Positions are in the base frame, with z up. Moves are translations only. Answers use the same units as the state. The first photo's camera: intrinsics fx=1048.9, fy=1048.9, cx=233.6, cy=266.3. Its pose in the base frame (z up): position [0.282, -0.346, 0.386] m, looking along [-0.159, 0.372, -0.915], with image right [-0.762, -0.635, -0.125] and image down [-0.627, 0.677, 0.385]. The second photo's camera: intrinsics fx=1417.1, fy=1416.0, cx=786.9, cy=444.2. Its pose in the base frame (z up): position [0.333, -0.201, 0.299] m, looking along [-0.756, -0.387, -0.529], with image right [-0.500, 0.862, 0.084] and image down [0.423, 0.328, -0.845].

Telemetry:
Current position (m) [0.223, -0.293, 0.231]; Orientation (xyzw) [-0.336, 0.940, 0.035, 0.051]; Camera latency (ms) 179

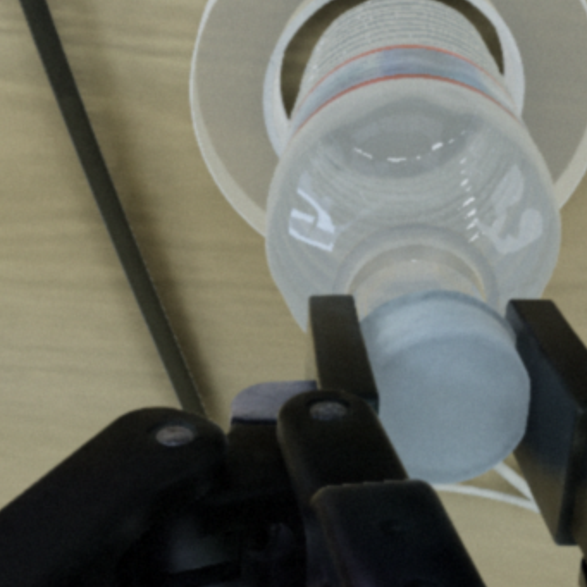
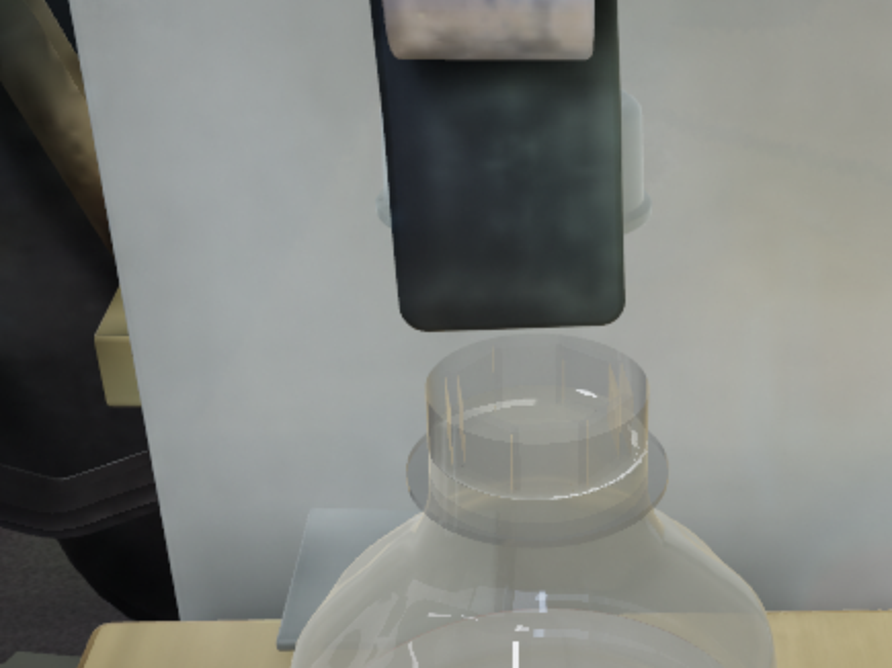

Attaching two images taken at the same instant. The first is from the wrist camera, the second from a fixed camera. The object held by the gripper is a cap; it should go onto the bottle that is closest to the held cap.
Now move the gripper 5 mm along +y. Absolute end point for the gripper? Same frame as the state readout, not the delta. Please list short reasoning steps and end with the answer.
Now at [0.223, -0.293, 0.231]
Move by [0.000, 0.005, 0.000]
x: 0.223 + 0.000 = 0.223
y: -0.293 + 0.005 = -0.288
z: 0.231 + 0.000 = 0.231
So: [0.223, -0.288, 0.231]
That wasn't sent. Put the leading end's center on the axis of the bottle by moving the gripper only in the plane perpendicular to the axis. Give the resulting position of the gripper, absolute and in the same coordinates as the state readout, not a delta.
[0.223, -0.291, 0.231]
